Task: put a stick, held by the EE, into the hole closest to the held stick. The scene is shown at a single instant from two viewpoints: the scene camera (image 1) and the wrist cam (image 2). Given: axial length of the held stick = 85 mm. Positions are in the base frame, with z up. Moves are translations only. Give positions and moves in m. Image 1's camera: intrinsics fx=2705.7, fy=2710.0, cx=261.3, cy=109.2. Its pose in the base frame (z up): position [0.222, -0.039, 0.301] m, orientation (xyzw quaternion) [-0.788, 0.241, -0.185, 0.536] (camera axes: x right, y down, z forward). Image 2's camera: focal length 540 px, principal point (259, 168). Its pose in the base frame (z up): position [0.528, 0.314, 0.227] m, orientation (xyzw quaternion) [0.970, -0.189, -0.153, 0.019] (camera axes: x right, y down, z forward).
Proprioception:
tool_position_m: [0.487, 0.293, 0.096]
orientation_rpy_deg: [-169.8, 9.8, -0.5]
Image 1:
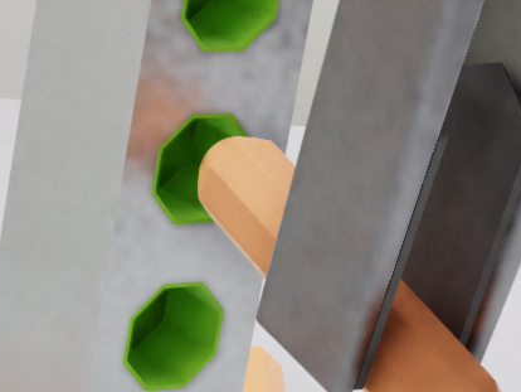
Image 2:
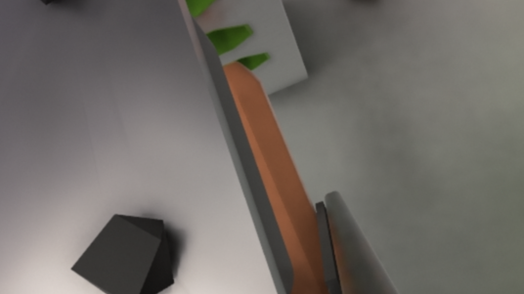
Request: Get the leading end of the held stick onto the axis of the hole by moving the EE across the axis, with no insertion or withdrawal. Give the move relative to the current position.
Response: [-0.001, 0.000, -0.004]
